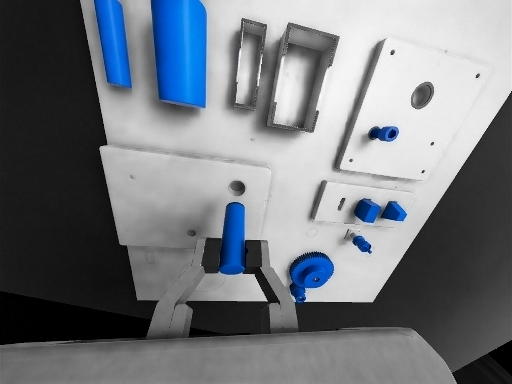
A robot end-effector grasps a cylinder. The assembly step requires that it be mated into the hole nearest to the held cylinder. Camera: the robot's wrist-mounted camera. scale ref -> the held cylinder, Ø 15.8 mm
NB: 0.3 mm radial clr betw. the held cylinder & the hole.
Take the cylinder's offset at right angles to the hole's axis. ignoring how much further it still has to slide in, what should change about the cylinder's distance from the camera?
make it closer
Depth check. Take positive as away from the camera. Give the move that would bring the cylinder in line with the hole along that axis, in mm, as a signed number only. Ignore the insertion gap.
-5
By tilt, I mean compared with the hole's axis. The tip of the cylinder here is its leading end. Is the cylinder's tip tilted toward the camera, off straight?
Yes.
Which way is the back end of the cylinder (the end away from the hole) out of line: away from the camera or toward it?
Away from the camera
